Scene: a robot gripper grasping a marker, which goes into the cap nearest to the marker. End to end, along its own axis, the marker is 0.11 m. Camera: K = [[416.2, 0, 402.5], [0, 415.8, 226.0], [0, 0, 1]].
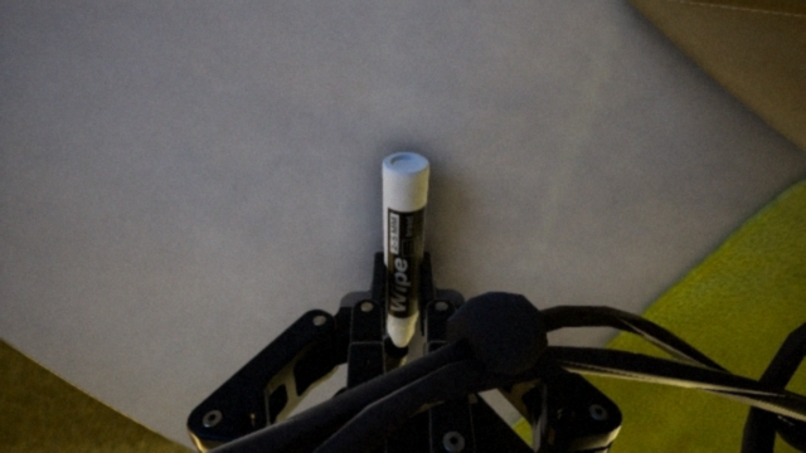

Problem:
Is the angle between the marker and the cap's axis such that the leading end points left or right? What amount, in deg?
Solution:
13° right
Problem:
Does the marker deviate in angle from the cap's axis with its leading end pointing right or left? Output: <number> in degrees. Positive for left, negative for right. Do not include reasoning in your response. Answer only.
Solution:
-13
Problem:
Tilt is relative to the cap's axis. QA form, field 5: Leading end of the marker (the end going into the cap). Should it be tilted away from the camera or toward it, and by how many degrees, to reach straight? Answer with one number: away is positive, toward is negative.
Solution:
-10°
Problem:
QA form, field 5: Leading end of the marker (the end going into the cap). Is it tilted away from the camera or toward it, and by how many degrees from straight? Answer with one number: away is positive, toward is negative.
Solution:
10°
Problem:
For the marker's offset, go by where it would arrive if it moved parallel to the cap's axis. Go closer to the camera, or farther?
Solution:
Closer.
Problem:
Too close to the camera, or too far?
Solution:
Too far.
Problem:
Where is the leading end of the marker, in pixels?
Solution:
(400, 341)
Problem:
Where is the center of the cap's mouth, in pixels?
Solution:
(395, 347)
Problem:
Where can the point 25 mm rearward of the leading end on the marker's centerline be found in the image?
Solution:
(401, 310)
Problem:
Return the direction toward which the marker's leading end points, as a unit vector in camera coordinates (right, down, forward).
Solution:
[-0.02, 0.81, 0.59]
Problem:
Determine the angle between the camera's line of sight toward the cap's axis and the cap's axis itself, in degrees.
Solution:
45
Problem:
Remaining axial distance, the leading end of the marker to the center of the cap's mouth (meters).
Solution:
0.0031 m
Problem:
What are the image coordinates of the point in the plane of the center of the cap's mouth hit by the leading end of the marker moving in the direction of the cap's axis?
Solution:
(399, 345)
